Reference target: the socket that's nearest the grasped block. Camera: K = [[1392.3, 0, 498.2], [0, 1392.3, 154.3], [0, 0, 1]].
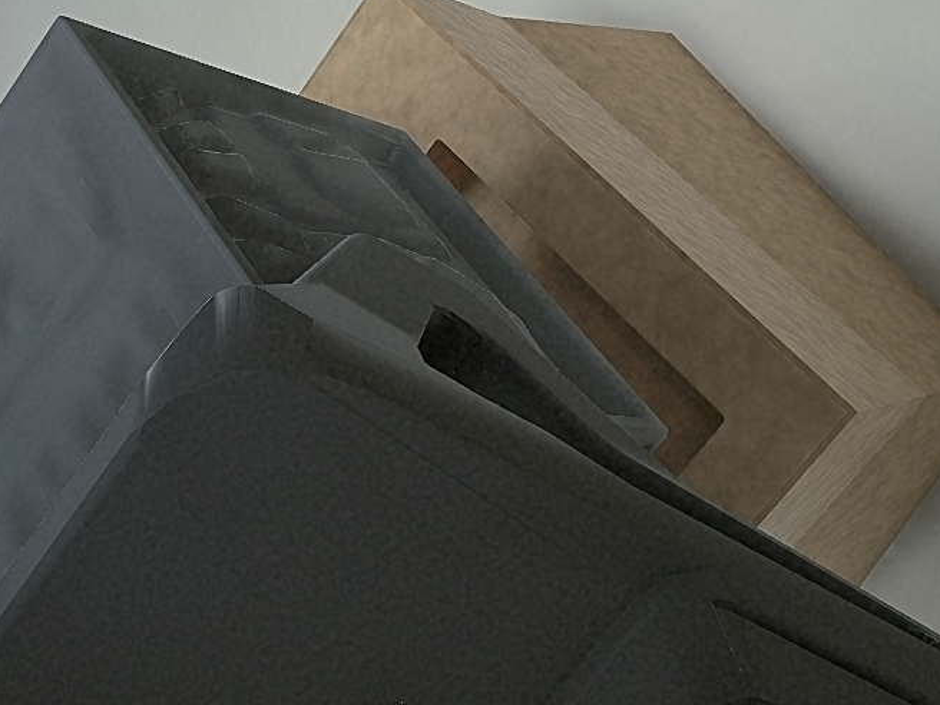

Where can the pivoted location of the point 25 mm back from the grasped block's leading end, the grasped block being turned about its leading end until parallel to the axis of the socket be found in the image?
[260, 451]
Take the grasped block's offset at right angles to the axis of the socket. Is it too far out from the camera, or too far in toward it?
Too far in toward the camera, 8.4 mm.
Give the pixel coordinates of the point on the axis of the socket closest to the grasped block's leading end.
[338, 440]
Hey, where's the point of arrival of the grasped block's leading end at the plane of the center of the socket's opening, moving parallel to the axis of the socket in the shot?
[502, 418]
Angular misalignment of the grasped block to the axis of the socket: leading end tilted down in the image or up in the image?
Down
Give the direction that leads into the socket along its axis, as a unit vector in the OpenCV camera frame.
[0.50, 0.09, 0.86]
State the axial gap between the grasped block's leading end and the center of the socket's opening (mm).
26.6
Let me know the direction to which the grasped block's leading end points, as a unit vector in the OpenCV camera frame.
[0.57, 0.20, 0.80]
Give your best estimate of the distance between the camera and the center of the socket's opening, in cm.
19.9 cm
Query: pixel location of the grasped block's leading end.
[394, 433]
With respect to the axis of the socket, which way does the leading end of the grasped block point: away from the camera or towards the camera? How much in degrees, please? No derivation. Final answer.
4° towards
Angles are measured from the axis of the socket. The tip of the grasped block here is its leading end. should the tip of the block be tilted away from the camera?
yes
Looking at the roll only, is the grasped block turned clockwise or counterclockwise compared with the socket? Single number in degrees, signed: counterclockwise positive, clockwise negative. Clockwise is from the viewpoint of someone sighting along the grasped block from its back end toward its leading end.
-1
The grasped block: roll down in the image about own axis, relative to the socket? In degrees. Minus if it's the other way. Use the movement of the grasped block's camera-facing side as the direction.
+1
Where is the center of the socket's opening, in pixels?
[451, 424]
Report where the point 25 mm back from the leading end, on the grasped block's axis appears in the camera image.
[245, 424]
